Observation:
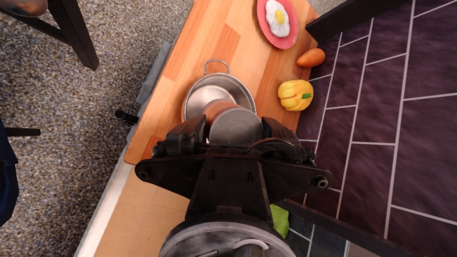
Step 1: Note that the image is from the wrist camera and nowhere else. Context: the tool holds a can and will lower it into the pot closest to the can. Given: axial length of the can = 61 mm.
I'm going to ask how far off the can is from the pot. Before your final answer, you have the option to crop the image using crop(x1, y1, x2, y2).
crop(110, 40, 310, 240)
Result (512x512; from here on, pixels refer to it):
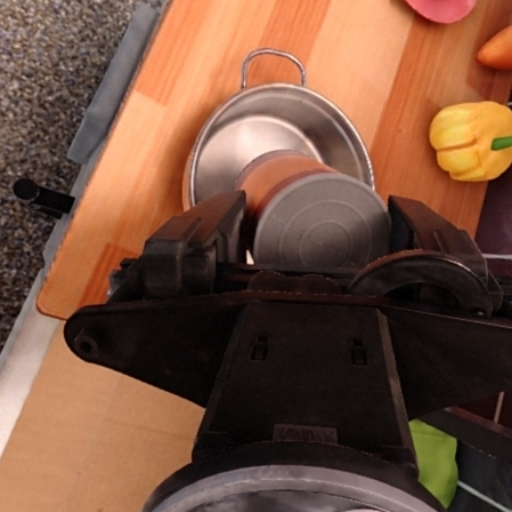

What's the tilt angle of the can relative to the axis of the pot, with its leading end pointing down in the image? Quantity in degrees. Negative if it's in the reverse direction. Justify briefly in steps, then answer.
Leading end at (282, 201)
50 mm back along its center line: (315, 236)
If it were straight, that would be at (353, 191)
The difference has a component of 37.8 px down in the image
At about 3.05 px/mm, that's 37.8 / 3.05 = 12.4 mm
Its tail end leans asin(12.4 / 50) = 14° that way, so its leading end points up in the image
So: -14

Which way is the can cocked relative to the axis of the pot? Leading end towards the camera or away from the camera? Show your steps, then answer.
Leading end at (282, 201)
50 mm back along its center line: (315, 236)
If it were straight, that would be at (353, 191)
The difference has a component of 37.5 px towards the camera
At about 2.52 px/mm, that's 37.5 / 2.52 = 14.9 mm
Its tail end leans asin(14.9 / 50) = 17° that way, so its leading end points away from the camera
So: away

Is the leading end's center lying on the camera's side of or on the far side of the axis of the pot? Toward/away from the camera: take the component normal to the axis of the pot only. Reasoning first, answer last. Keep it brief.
Leading end at (282, 201), pot at (294, 189)
Gap along the axis ≈ 10.1 mm
Pushed straight in, it lands at (272, 202)
Its miss has a component of 24.1 px towards the camera
Scale that way ≈ 1.93 px/mm
Offset = 24.1 / 1.93 = 12.5 mm
So: camera's side

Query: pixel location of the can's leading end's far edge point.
(331, 197)

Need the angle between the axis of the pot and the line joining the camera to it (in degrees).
30

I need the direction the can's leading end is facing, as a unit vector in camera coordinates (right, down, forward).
[-0.26, -0.28, 0.92]
